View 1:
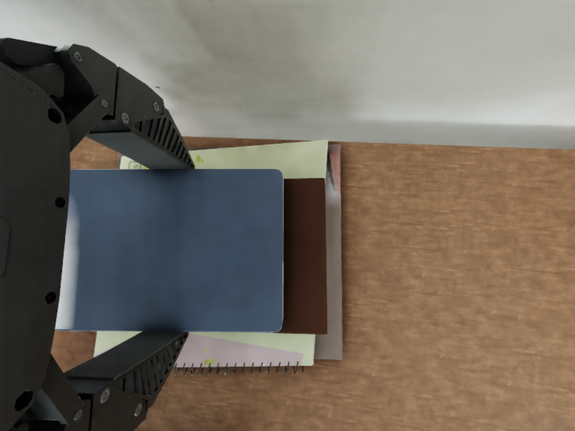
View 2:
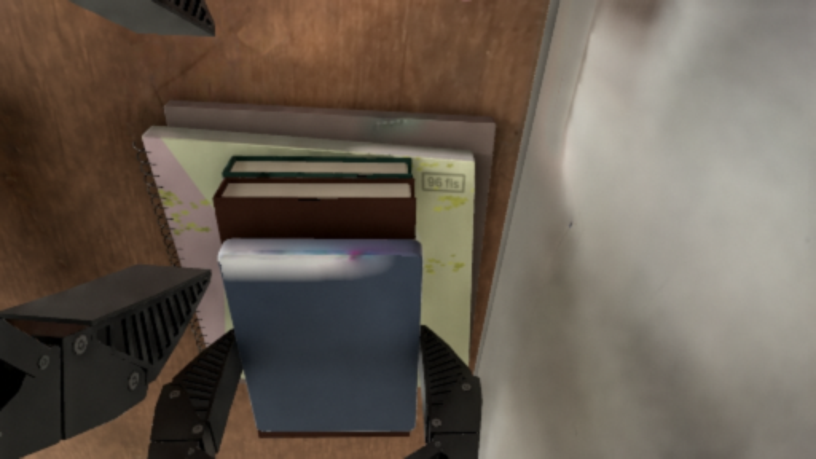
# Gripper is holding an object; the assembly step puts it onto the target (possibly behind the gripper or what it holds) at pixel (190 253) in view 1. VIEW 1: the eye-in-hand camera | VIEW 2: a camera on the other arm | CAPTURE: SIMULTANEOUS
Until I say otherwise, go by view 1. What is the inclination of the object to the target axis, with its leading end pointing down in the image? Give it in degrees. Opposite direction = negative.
-0.5

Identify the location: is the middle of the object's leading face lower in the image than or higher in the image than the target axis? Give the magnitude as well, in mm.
5.0 mm higher

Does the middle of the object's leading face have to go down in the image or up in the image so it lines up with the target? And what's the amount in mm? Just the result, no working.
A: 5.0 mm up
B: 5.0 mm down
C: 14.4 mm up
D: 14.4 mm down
B

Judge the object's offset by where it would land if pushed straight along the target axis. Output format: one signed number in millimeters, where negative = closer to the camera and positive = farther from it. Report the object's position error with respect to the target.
6.5

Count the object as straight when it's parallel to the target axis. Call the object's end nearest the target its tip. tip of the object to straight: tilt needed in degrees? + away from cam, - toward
-3.6°

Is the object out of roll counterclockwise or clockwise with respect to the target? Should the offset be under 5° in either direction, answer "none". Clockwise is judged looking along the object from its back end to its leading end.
none
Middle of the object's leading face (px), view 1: (174, 247)
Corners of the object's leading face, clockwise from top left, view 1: (74, 173), (283, 173), (283, 326), (61, 324)
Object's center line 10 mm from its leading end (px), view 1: (168, 247)
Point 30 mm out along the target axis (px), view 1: (168, 255)
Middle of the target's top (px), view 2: (326, 336)
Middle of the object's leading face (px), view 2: (331, 338)
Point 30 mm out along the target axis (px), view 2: (320, 372)
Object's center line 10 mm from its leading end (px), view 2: (329, 351)
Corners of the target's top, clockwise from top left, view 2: (210, 197), (417, 197), (410, 437), (257, 439)
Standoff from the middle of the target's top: 9.3 mm
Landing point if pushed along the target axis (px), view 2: (332, 327)
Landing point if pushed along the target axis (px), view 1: (181, 247)

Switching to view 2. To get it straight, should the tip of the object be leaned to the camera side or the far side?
Lean it 3.6° to the far side.

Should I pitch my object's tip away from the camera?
Yes.
